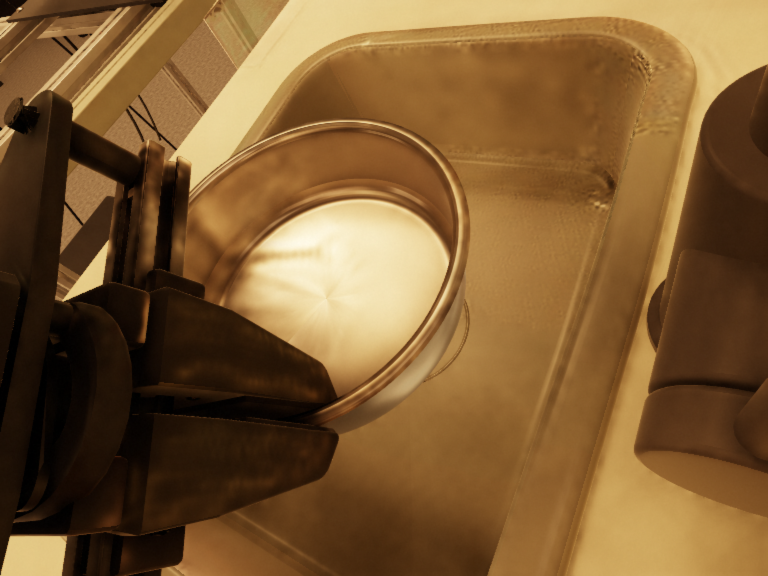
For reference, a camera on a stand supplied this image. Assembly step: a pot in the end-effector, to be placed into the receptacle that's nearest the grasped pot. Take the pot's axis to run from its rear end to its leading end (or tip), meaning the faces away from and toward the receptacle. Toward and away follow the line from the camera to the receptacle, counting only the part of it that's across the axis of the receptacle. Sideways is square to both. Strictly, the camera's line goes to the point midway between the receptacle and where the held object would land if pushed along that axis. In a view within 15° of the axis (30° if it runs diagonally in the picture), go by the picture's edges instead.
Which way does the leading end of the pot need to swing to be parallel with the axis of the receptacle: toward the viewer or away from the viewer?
Toward
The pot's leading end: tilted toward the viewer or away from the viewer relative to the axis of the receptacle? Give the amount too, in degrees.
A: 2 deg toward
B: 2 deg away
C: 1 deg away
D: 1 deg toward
B
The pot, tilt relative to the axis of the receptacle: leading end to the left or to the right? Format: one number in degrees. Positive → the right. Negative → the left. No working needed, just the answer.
-1
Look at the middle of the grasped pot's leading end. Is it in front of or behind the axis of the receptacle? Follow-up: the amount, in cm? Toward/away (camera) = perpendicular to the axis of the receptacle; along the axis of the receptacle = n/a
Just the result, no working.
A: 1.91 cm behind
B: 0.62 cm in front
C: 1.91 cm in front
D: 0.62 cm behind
C
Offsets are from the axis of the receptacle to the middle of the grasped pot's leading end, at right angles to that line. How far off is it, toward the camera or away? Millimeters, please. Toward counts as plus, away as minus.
+19.1 mm
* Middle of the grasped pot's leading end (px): (328,299)
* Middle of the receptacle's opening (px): (353,245)
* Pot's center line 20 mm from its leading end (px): (299,266)
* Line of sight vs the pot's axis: 38 deg
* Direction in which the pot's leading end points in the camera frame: [0.31, 0.49, 0.81]
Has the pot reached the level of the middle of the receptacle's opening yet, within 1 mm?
No
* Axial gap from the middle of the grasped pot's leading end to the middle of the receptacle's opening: 0.73 cm
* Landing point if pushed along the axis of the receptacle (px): (337,310)
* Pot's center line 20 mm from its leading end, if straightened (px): (297,265)
